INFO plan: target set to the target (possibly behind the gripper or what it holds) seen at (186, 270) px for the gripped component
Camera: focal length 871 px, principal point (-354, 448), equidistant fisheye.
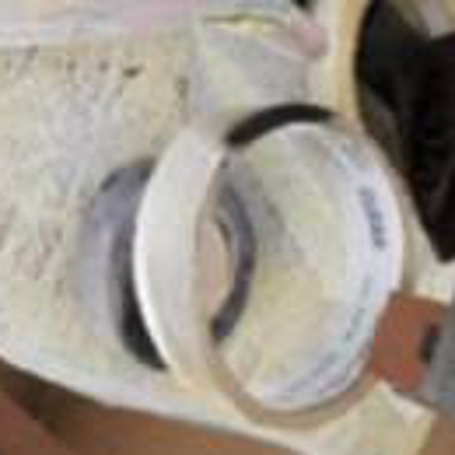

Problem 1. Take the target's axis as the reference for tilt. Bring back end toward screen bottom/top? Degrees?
Toward screen bottom, 4°

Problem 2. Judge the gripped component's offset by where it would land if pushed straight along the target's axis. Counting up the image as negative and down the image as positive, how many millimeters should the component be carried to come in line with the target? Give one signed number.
+12.8 mm

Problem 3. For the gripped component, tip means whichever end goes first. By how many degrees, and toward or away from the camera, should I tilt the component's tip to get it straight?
6 degrees, toward the camera.

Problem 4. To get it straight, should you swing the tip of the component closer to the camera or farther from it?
closer
